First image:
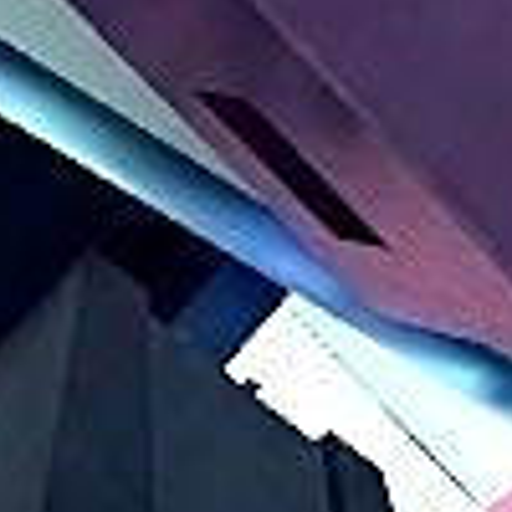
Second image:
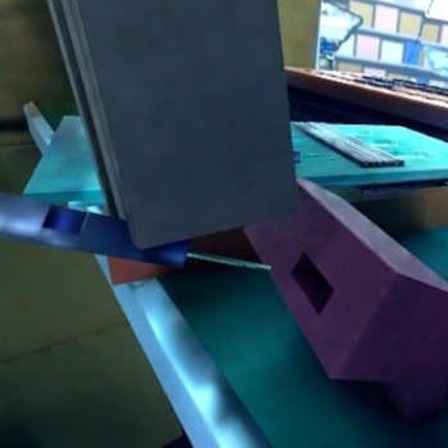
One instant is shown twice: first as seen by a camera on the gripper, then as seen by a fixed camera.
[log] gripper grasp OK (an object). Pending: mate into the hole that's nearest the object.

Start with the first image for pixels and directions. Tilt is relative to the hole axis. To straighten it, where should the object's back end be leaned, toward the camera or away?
It should be leaned toward the camera.

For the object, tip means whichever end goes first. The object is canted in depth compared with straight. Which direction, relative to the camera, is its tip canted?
Toward the camera
